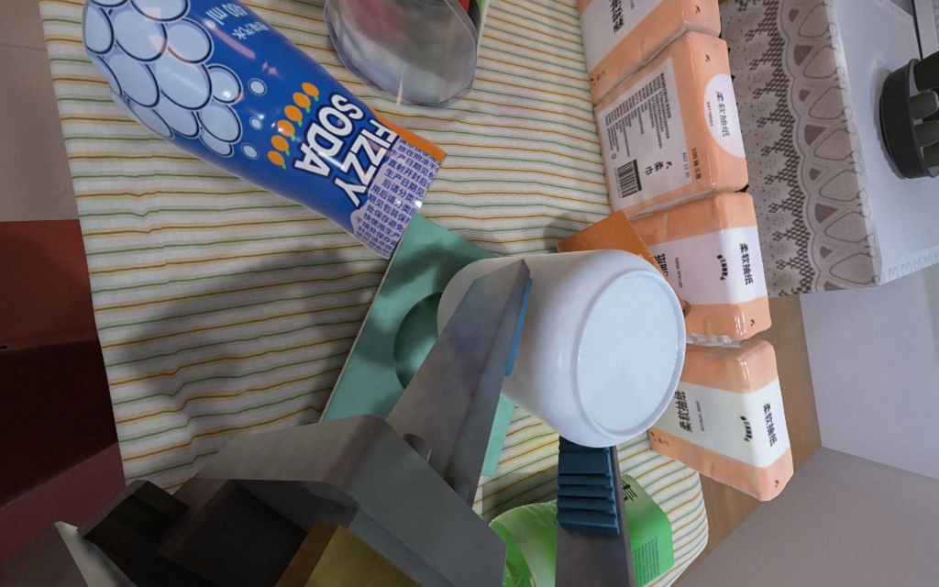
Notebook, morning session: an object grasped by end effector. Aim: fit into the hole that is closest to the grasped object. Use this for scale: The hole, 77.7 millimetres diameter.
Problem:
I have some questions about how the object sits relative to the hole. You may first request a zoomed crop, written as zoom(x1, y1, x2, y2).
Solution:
zoom(360, 120, 740, 500)
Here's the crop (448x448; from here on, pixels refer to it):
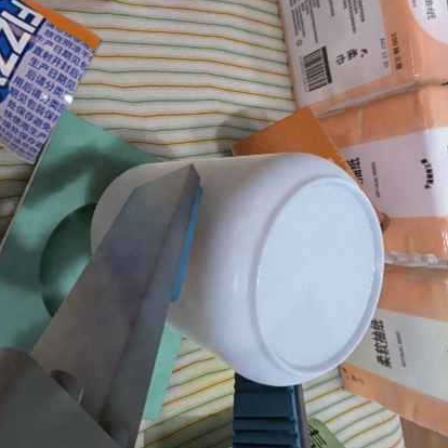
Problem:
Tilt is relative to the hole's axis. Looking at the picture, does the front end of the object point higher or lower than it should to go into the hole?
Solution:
higher
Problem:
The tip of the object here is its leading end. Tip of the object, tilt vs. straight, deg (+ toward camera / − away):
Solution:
4°
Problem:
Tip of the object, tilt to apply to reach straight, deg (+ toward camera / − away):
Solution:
-4°
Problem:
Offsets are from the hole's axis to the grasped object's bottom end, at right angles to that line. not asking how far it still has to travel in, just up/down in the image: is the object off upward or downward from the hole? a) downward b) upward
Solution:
b
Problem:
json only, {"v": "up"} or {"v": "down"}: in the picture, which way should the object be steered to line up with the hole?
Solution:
{"v": "down"}
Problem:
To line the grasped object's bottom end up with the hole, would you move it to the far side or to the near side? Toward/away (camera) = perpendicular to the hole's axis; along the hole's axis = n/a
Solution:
near side
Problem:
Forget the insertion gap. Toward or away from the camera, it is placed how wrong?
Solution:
Too far away from the camera
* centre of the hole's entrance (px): (110, 270)
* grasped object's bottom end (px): (154, 231)
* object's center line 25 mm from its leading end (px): (180, 238)
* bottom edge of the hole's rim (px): (97, 342)
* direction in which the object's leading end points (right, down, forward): [-0.44, -0.06, 0.89]
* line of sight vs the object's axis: 32 degrees
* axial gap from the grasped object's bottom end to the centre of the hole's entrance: 10.8 mm
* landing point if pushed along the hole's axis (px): (145, 231)
